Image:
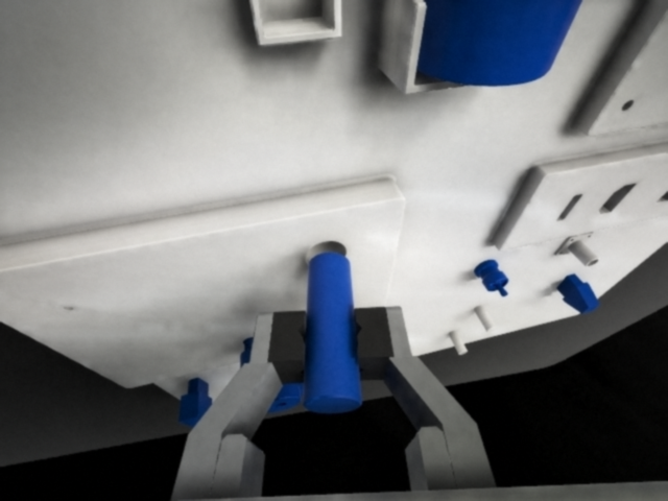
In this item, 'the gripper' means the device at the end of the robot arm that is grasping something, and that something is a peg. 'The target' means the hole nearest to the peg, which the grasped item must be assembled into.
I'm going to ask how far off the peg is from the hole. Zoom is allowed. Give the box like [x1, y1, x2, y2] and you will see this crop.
[270, 200, 530, 460]
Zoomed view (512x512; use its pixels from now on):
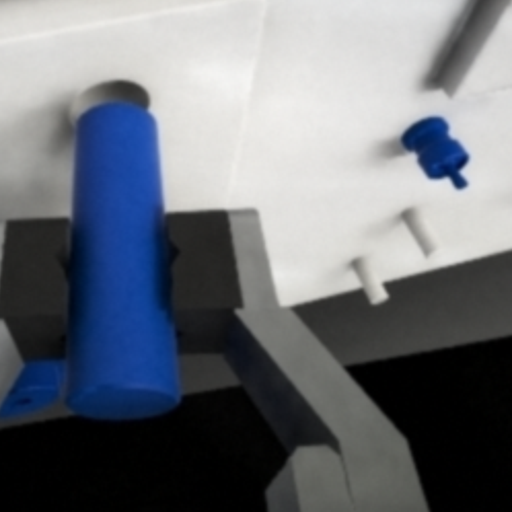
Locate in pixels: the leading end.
(116, 128)
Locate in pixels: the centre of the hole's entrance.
(109, 109)
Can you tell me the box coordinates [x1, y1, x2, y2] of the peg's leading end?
[74, 100, 157, 153]
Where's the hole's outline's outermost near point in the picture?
(102, 83)
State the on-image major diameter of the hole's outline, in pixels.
81
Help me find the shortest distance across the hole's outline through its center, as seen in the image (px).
51
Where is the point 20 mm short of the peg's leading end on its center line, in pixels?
(118, 219)
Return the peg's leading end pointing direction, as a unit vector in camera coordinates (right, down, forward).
[-0.03, -0.74, 0.67]
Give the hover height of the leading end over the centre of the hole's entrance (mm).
7.6
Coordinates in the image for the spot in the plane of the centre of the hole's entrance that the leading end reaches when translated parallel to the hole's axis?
(107, 99)
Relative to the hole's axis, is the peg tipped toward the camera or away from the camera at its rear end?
toward
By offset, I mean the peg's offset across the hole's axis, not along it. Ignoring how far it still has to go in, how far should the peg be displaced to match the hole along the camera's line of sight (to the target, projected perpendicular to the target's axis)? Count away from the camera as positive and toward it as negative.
+3.3 mm
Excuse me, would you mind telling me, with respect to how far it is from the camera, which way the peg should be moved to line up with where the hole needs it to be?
Farther from the camera
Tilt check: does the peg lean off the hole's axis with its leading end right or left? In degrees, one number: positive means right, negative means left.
11
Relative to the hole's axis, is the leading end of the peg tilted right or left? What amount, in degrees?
11 deg right
